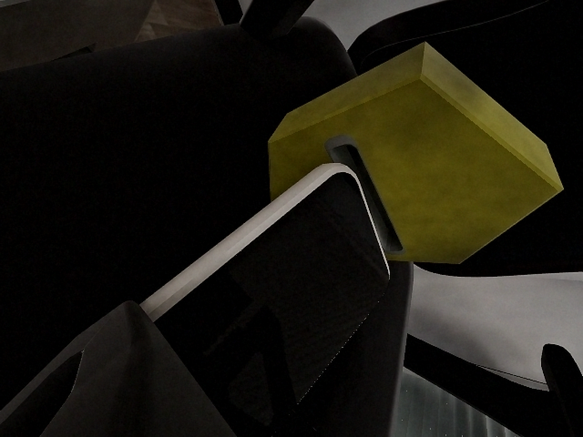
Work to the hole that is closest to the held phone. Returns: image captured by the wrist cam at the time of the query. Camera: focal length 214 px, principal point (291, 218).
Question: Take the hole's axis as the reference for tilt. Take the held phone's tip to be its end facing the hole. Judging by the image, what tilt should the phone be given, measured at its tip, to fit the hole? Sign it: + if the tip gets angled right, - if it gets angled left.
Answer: -25°
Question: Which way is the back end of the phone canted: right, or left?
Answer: It's canted left.
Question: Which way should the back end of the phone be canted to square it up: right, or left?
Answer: It should be canted right.
